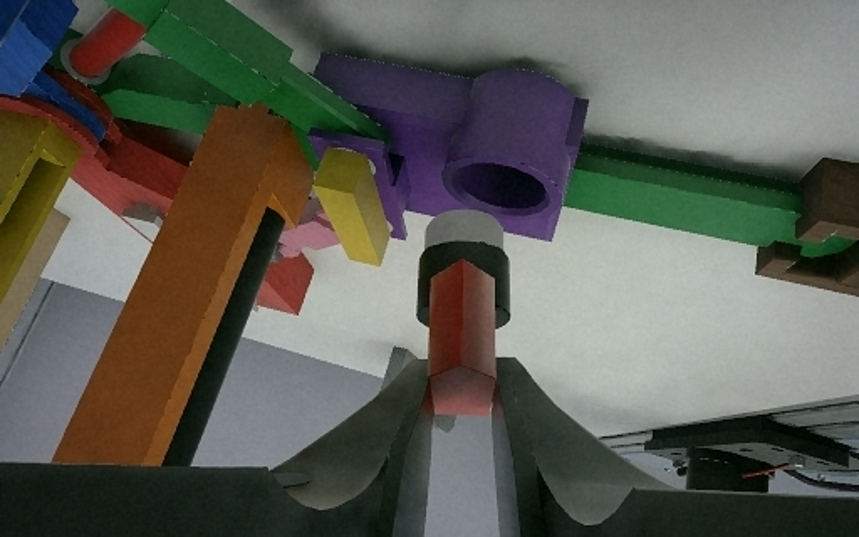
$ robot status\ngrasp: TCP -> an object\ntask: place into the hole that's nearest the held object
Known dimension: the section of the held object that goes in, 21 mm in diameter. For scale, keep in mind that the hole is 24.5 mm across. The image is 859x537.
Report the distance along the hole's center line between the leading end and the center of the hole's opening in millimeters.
12.7 mm
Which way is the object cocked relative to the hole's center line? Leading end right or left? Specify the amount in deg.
left, 13 deg
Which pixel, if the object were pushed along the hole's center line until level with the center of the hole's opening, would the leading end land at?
(475, 186)
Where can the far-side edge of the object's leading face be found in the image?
(461, 243)
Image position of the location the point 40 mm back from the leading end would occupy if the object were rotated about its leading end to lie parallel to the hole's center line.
(424, 368)
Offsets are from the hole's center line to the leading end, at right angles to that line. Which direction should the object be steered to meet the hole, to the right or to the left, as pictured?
It should be steered to the right.
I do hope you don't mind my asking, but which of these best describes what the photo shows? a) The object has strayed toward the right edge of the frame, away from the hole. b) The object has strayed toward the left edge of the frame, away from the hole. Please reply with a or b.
b
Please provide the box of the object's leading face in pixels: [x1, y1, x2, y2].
[426, 207, 502, 243]
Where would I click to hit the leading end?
(464, 226)
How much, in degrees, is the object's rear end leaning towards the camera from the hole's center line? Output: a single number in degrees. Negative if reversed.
5
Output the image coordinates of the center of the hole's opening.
(500, 191)
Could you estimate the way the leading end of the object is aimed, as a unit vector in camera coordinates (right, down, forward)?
[0.04, -0.91, 0.42]
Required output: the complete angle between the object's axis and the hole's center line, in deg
14 deg
